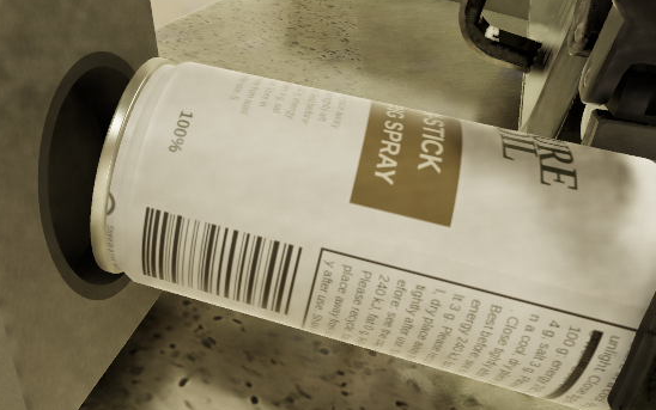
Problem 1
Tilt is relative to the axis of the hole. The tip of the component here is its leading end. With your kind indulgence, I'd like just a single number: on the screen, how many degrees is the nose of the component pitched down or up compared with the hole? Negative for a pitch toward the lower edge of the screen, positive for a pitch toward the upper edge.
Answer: +12.8°

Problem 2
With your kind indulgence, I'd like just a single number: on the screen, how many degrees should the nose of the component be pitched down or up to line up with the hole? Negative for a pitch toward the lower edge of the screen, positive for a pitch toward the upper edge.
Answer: -12.8°

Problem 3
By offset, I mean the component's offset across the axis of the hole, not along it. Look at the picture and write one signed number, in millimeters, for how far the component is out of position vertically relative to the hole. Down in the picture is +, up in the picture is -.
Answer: -3 mm

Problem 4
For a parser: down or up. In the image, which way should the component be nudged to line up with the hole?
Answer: down

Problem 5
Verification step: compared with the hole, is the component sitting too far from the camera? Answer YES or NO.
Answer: NO

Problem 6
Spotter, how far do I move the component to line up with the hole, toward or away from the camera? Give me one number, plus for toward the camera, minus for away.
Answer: -3 mm

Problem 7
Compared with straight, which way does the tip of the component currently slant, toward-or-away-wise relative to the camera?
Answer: Toward the camera
